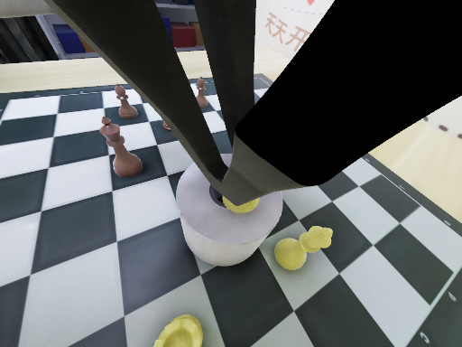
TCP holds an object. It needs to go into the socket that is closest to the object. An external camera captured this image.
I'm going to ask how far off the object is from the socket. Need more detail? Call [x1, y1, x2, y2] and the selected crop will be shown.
[180, 150, 290, 260]
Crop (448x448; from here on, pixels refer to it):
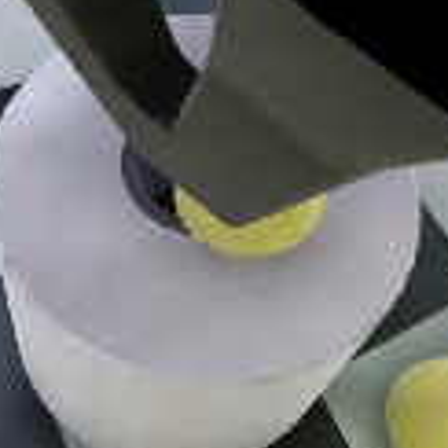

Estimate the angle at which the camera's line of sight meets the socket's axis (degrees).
34.9°

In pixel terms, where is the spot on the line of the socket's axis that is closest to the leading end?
(211, 155)

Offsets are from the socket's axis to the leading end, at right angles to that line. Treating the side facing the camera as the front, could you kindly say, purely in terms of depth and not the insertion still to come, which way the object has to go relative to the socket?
Toward the back

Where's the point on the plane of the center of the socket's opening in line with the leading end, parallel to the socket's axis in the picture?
(246, 200)

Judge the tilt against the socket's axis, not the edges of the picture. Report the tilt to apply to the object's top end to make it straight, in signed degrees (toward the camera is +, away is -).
-5.0°

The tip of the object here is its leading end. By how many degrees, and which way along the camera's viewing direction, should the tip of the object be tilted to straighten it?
5.0° toward the camera

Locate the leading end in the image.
(248, 194)

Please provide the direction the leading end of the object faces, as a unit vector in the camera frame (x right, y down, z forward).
[-0.03, 0.59, 0.81]

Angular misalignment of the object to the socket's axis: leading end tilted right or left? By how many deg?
right, 4.5°

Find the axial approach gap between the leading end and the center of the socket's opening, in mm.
1.5 mm

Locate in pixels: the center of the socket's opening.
(210, 162)

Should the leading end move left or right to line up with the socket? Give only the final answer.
left

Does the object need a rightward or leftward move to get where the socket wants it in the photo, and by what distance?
Leftward, 5.3 mm

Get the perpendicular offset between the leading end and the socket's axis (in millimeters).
6.6 mm
